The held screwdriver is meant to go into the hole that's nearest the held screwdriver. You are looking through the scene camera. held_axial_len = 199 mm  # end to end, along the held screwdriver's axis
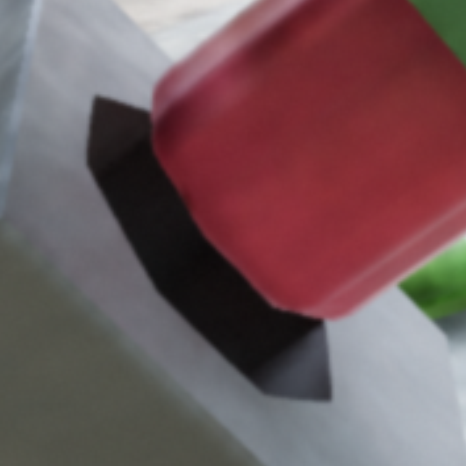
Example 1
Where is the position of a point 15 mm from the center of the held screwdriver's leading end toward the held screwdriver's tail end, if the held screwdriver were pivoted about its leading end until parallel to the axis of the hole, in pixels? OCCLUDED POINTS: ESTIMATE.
(378, 102)

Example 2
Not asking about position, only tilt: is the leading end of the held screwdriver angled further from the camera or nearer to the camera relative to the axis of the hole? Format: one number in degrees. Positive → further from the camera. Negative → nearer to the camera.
-4

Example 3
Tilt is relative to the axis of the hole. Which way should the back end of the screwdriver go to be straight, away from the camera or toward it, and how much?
Toward the camera, 4 degrees.

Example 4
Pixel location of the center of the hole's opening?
(212, 247)

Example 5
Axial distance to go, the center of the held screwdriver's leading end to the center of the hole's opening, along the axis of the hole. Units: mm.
2 mm

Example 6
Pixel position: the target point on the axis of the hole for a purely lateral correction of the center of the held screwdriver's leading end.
(231, 233)

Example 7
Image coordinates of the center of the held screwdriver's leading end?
(227, 215)

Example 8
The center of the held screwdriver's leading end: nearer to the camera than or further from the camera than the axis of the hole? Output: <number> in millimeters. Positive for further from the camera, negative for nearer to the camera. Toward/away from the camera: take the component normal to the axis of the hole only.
2

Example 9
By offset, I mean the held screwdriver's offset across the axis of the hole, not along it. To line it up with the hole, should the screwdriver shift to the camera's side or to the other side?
the camera's side

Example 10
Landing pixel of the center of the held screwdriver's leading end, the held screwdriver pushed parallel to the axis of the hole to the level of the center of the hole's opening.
(208, 229)

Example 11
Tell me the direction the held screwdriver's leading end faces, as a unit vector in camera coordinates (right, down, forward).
[-0.72, 0.58, 0.38]
